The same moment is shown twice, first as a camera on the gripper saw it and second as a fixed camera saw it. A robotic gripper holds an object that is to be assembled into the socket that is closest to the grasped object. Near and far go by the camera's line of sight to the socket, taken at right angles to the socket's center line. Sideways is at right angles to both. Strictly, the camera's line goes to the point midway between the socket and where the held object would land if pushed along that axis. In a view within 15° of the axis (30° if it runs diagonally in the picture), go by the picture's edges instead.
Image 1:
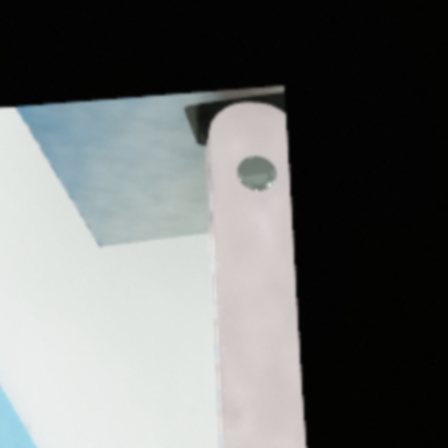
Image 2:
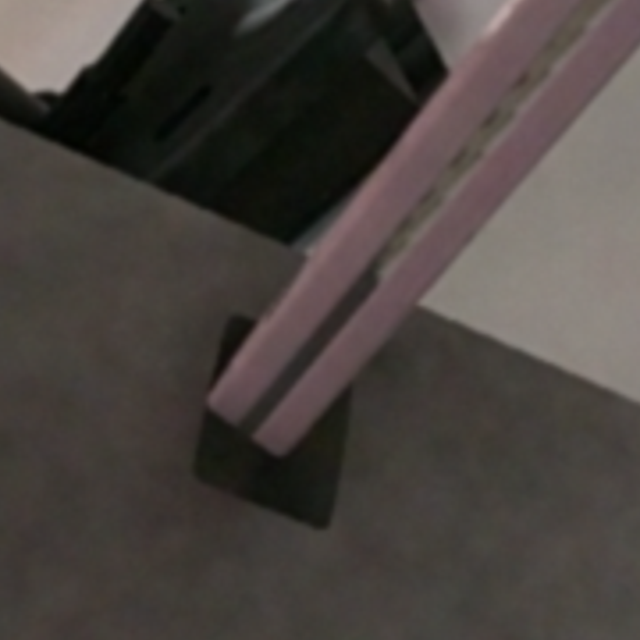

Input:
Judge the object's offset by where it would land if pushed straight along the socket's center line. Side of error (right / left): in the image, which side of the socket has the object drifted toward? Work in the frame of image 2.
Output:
Left
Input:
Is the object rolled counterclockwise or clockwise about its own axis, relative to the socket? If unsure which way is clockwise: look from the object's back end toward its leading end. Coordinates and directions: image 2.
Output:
Clockwise
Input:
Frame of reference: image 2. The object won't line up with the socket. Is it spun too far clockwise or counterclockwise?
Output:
It's spun 16° too far clockwise.
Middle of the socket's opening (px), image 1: (248, 119)
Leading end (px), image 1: (249, 113)
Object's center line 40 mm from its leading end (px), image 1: (264, 376)
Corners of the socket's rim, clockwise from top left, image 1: (182, 105), (300, 89), (310, 131), (198, 147)
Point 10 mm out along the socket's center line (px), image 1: (252, 178)
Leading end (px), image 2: (258, 402)
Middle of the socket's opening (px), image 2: (277, 418)
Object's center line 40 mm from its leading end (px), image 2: (514, 92)
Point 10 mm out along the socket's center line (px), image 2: (333, 351)
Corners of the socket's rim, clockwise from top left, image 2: (227, 308), (358, 364), (331, 535), (188, 477)
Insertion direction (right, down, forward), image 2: [-0.44, 0.60, 0.67]
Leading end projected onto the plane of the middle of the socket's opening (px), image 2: (257, 404)
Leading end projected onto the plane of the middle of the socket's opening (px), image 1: (249, 111)
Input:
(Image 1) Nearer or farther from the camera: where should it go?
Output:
farther
